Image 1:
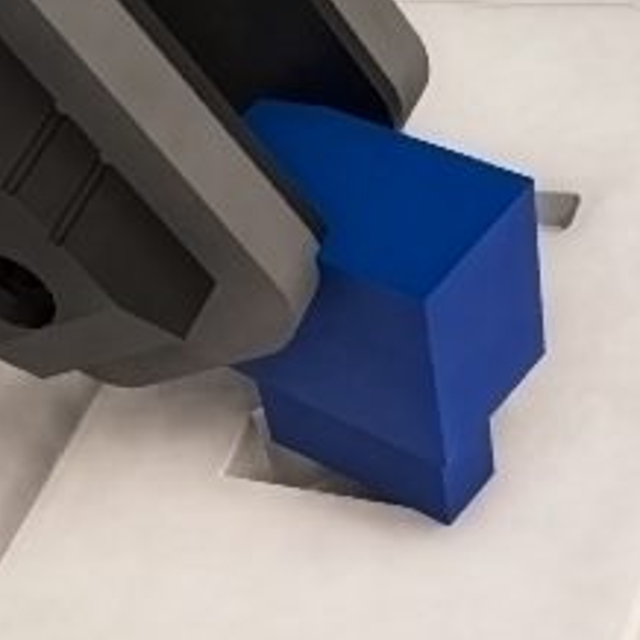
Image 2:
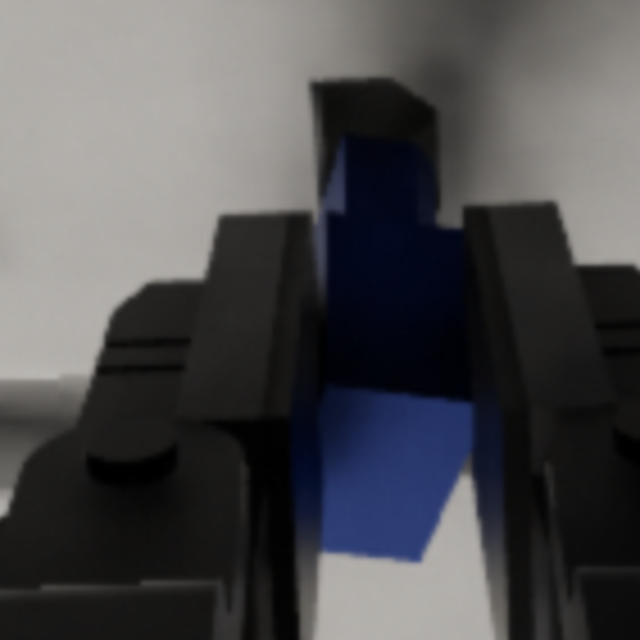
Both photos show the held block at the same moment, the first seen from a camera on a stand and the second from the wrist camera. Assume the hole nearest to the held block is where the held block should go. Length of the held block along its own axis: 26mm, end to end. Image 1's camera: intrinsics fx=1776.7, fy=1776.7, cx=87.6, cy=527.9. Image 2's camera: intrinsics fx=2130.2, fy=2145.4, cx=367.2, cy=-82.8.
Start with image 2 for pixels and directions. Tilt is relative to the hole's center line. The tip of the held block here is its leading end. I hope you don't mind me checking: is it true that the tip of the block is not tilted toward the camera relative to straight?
No
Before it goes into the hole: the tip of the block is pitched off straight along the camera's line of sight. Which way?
Toward the lens
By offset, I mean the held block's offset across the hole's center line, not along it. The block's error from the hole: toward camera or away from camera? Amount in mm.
Away from camera, 3.6 mm.
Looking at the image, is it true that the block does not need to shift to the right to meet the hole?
No
